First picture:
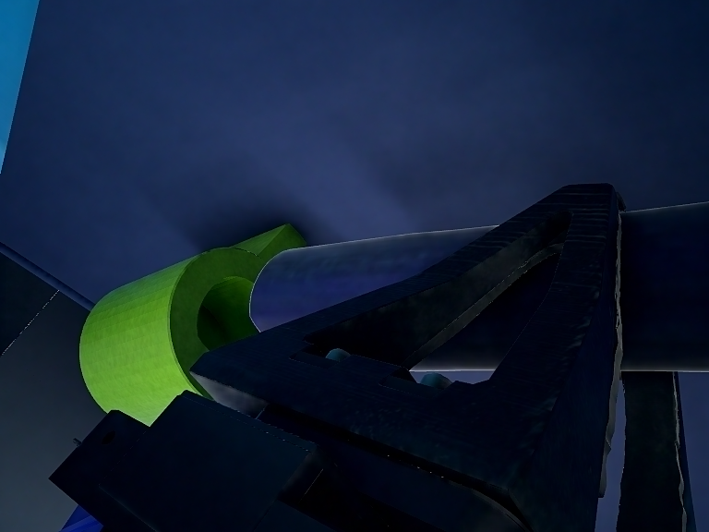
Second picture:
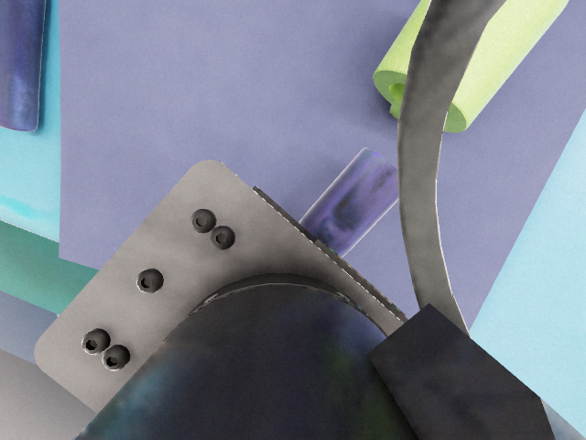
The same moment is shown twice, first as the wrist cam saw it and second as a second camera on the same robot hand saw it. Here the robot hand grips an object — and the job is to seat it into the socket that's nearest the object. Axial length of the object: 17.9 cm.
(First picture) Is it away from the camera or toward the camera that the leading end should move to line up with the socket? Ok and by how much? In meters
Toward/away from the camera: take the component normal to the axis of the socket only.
away, 0.0083 m
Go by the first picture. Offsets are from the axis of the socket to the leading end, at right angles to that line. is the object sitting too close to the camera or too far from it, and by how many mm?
too close to the camera, 8.3 mm
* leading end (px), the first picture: (292, 308)
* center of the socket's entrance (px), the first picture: (241, 328)
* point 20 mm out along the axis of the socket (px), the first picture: (281, 317)
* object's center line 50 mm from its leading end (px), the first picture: (436, 301)
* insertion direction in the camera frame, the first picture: [-0.72, 0.23, 0.66]
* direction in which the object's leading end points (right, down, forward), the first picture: [-0.75, 0.07, 0.65]
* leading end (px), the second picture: (386, 167)
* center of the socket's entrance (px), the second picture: (416, 103)
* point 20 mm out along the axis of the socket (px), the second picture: (392, 137)
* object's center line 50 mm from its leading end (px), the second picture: (325, 234)
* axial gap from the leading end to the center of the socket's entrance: 0.0346 m
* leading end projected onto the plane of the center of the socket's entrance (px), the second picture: (430, 108)
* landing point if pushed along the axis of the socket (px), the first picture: (220, 329)
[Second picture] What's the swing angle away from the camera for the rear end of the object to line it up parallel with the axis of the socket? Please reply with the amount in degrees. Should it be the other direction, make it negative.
7
